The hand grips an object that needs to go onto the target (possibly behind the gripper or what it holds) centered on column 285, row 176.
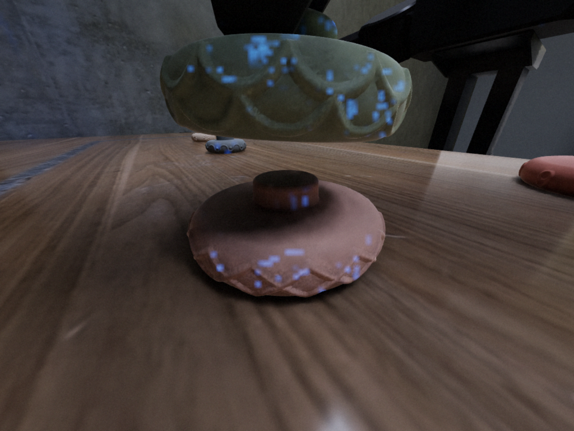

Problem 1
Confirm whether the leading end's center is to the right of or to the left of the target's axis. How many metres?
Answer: 0.000 m

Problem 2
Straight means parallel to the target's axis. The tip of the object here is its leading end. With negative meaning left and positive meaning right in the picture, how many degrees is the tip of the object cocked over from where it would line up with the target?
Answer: -3°

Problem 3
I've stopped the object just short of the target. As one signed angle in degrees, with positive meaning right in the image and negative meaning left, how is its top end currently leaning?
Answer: 3°

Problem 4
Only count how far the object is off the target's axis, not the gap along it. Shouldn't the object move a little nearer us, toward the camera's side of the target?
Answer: No

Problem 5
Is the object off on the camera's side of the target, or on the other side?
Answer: the camera's side

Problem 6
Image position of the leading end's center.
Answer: (285,132)

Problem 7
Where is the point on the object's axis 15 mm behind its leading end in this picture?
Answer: (288,78)

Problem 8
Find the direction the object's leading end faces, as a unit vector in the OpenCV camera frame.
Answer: [-0.04, 0.89, 0.45]

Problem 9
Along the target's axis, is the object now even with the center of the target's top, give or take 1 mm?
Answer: No

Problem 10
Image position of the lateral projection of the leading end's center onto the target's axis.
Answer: (284,131)

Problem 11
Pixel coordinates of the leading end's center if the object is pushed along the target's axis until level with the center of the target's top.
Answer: (286,179)
